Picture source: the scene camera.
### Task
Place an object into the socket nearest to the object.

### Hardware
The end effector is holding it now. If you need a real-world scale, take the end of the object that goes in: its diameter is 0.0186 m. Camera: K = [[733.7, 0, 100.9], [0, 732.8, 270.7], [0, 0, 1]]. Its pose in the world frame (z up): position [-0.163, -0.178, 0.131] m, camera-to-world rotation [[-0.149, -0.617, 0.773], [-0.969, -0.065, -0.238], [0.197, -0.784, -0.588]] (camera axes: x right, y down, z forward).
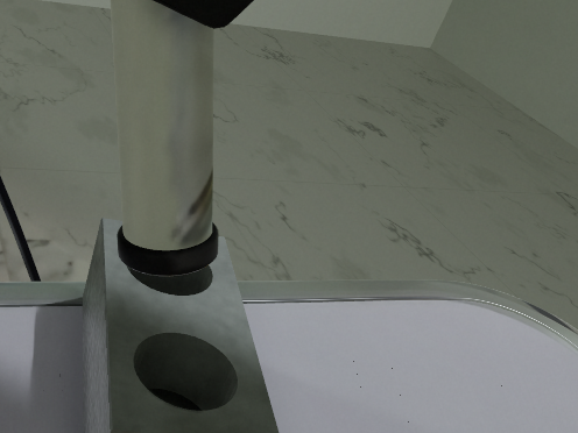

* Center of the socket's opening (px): [185, 369]
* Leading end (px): [167, 252]
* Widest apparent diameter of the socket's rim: 108 px
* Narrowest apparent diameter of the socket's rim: 71 px
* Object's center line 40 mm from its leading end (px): [163, 32]
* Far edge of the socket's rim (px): [195, 336]
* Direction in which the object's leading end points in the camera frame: [0.06, 0.87, 0.49]
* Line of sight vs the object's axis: 62°
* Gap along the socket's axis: 28 mm
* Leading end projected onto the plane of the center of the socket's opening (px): [134, 358]
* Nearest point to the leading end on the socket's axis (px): [224, 265]
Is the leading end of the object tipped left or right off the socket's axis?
Right
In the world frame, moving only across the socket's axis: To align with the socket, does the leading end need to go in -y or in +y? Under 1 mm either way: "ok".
-y
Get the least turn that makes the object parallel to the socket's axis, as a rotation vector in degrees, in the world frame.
[13, -10, 0]
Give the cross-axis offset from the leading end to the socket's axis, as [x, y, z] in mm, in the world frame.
[-2.5, -10.6, 0.0]
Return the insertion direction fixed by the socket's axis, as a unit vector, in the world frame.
[0.00, 0.00, -1.00]
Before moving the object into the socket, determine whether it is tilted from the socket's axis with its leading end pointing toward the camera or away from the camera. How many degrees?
Toward, 3°
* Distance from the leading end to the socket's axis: 11 mm
